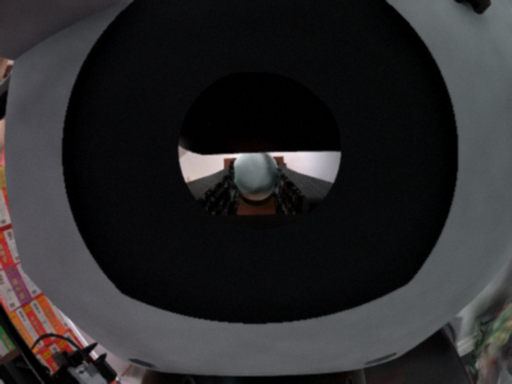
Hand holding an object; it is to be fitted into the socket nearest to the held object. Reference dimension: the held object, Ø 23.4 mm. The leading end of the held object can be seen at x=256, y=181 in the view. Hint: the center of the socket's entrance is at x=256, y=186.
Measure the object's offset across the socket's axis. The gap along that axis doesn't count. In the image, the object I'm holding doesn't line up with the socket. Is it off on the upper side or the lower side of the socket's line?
upper

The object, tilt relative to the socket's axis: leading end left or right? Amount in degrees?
Right, 1 deg

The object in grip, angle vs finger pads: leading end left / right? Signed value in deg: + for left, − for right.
0

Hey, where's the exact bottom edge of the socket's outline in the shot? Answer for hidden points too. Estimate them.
x=256, y=206

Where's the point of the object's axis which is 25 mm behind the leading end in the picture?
x=255, y=170

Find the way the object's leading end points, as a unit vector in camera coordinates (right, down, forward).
[0.02, 0.17, 0.99]

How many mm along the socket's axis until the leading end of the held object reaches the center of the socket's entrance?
Hard to tell when looking along the axis: probably 2 to 18 mm. A side view would settle it.

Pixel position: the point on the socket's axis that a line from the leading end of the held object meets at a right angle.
x=256, y=184

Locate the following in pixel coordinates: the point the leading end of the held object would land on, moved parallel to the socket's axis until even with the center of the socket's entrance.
x=256, y=183

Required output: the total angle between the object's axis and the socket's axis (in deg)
3 deg
